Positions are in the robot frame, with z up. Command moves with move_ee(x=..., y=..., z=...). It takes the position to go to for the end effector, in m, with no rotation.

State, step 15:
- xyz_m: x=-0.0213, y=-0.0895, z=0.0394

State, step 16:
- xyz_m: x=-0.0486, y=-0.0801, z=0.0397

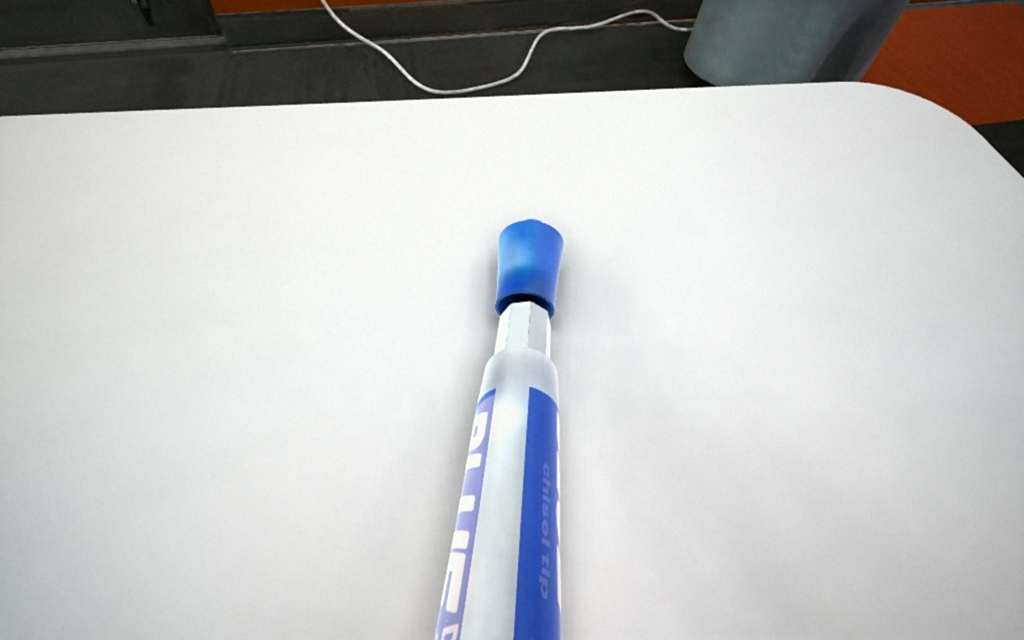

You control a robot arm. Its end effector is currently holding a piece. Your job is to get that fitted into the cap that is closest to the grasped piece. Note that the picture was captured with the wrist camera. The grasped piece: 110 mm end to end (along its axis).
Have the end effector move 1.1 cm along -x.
move_ee(x=-0.0596, y=-0.0801, z=0.0397)
